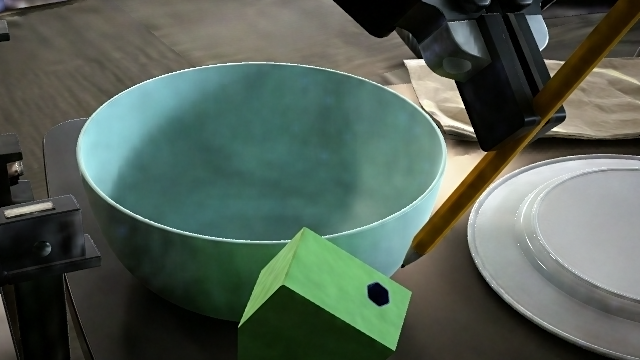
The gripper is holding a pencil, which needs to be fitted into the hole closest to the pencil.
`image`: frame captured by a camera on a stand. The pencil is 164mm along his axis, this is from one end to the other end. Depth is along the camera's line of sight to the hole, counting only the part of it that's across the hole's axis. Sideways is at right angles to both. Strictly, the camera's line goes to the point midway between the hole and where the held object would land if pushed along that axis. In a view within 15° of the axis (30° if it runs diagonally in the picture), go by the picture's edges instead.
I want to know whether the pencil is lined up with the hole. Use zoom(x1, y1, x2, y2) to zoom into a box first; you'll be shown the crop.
zoom(320, 210, 470, 360)
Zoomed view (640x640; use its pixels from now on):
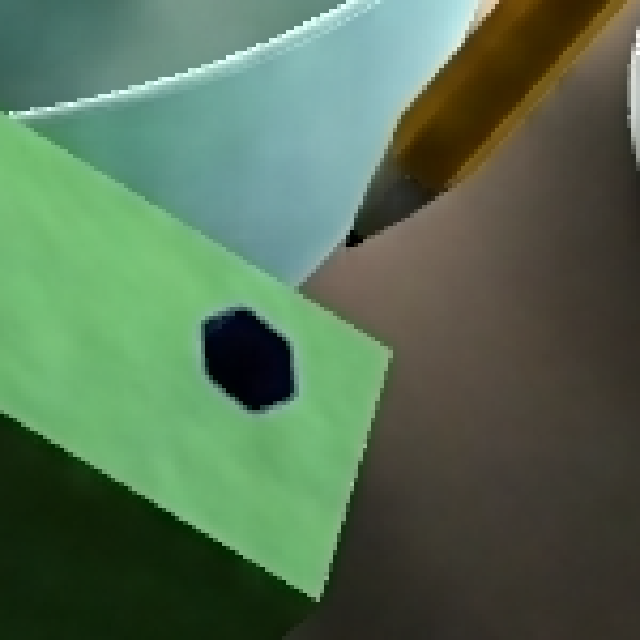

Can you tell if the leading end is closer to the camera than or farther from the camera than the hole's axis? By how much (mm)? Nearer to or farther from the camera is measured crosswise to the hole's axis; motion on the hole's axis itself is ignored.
closer, 7.9 mm

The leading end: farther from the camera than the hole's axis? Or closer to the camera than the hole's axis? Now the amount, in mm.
closer, 7.9 mm

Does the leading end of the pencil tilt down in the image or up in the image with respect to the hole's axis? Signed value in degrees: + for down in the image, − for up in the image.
5

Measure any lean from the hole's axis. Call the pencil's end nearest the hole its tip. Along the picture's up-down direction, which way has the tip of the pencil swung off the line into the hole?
Downward

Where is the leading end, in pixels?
(347, 246)

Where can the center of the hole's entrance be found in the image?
(248, 359)

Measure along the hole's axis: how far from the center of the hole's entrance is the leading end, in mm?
26.1 mm

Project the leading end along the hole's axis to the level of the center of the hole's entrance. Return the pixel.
(185, 388)

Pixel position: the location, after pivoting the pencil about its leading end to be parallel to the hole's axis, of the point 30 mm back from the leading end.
(551, 67)

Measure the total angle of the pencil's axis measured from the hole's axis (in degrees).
5 degrees
